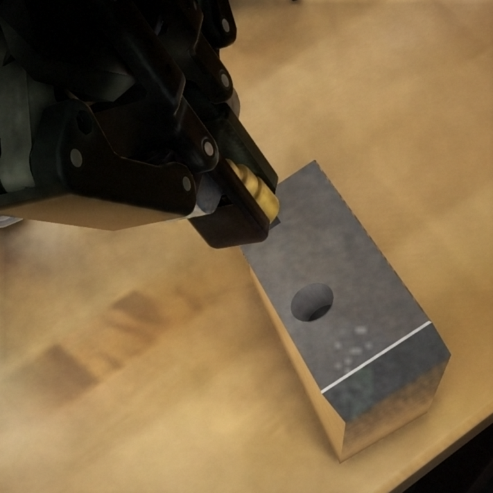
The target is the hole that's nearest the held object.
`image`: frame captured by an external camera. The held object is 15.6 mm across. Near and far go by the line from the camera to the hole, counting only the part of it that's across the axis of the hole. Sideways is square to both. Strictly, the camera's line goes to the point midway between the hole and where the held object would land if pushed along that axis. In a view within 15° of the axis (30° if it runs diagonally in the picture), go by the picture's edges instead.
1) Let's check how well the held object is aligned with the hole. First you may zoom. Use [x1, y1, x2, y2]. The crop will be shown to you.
[160, 160, 390, 390]
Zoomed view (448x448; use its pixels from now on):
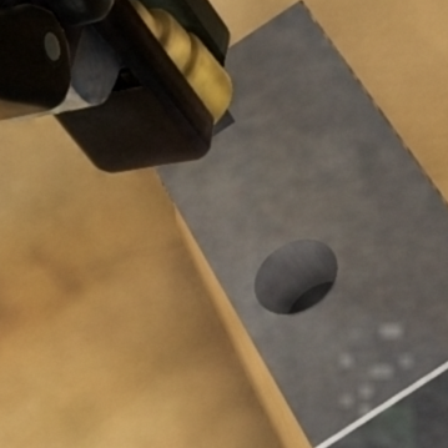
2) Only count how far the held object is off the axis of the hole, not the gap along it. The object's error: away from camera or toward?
Away from the camera.
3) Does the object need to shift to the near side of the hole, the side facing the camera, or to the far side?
near
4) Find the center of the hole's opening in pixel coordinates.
[295, 276]
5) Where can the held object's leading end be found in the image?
[192, 104]
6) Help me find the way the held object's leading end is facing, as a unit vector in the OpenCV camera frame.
[0.49, 0.55, 0.67]
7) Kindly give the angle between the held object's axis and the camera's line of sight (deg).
49
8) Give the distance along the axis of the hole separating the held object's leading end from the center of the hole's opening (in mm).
46
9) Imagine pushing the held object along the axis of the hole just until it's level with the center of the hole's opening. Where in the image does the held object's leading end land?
[299, 254]
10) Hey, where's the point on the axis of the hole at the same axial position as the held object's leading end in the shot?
[186, 127]
